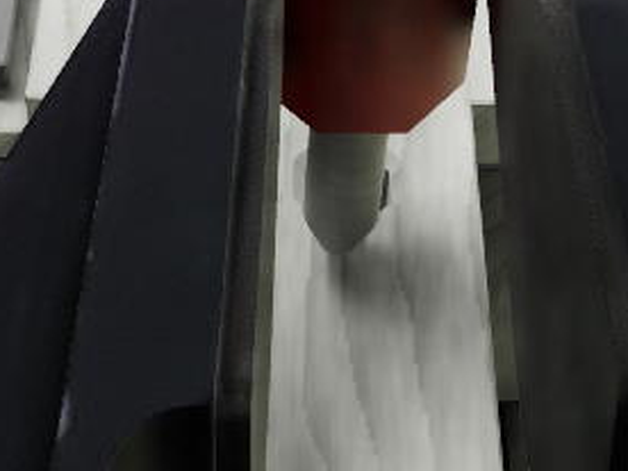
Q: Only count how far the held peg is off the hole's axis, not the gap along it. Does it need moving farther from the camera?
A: Yes.
